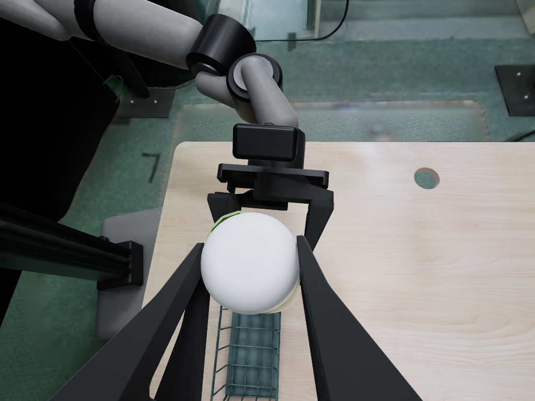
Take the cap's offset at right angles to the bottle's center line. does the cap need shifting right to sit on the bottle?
no
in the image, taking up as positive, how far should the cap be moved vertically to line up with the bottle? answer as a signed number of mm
+12.9 mm
